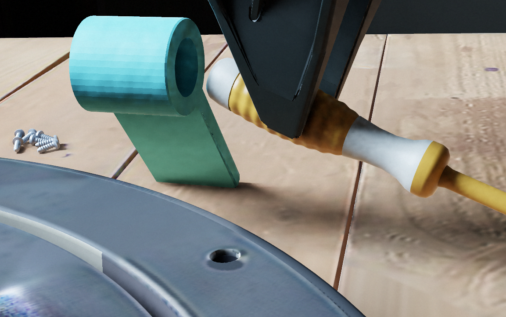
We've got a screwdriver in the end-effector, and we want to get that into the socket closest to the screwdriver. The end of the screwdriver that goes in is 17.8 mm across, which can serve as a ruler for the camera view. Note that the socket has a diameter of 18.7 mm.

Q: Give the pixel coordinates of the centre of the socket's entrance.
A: (186, 67)
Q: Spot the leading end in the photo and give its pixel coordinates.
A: (214, 75)
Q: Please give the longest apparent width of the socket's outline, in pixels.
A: 60
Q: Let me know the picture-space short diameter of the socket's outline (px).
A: 23
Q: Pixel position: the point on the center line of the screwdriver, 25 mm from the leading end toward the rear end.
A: (284, 106)
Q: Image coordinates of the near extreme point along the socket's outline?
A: (174, 66)
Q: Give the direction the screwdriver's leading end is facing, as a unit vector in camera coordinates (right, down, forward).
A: [-0.87, -0.39, 0.31]
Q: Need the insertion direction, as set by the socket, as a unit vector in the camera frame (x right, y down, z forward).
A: [-0.95, -0.06, 0.30]
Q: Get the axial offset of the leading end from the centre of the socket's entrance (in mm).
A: 9.6
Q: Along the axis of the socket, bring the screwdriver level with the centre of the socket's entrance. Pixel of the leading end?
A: (185, 74)
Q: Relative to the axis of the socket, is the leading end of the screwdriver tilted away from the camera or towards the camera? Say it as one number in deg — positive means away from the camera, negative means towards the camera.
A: 3
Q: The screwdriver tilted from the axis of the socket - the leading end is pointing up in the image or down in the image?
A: up
